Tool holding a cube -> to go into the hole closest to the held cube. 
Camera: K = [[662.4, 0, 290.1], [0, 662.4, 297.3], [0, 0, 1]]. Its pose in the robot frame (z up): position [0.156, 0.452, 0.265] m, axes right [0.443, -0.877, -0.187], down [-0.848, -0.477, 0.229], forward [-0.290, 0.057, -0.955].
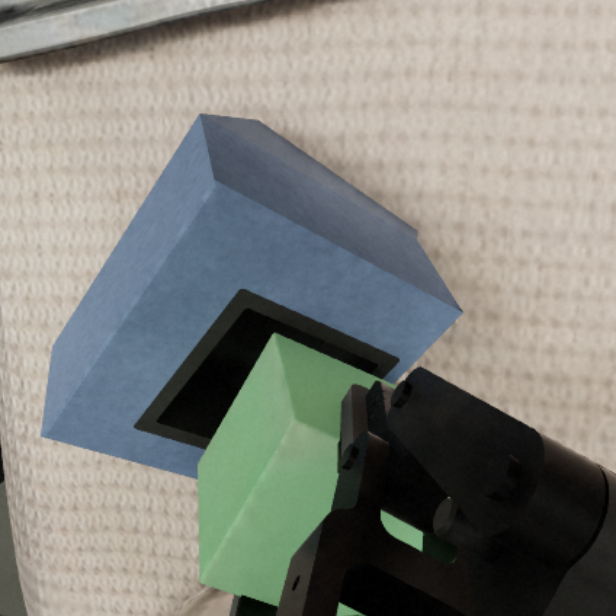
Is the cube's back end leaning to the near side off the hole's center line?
Yes

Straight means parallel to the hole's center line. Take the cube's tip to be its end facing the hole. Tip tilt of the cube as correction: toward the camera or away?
As correction, the tip should be tilted 17° toward the camera.

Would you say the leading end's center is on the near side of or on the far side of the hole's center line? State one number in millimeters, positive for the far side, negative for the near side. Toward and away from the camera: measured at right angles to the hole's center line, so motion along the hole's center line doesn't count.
7.0

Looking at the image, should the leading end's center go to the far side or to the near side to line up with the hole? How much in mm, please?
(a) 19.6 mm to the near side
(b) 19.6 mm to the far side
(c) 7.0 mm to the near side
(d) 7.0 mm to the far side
c

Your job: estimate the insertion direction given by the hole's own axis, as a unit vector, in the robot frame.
[0.20, 0.50, -0.84]

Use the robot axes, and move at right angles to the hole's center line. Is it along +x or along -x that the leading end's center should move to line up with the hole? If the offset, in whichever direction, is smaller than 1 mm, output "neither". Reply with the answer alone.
neither

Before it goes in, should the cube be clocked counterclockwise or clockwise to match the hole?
clockwise

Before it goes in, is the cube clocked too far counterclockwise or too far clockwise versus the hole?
counterclockwise

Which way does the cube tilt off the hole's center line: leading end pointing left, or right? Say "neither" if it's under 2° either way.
neither

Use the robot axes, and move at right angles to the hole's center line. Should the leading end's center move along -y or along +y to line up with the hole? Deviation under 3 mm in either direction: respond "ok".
+y

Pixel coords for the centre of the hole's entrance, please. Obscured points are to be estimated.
(268, 393)

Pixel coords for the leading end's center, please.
(306, 428)

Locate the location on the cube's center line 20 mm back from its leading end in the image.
(316, 467)

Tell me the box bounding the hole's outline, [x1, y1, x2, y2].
[155, 306, 379, 462]

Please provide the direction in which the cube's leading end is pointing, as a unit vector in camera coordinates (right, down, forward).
[-0.12, -0.36, 0.93]

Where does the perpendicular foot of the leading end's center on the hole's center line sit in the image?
(275, 421)

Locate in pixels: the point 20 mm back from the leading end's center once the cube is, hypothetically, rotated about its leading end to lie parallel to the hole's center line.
(321, 482)

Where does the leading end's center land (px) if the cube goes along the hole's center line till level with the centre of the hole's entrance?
(298, 400)
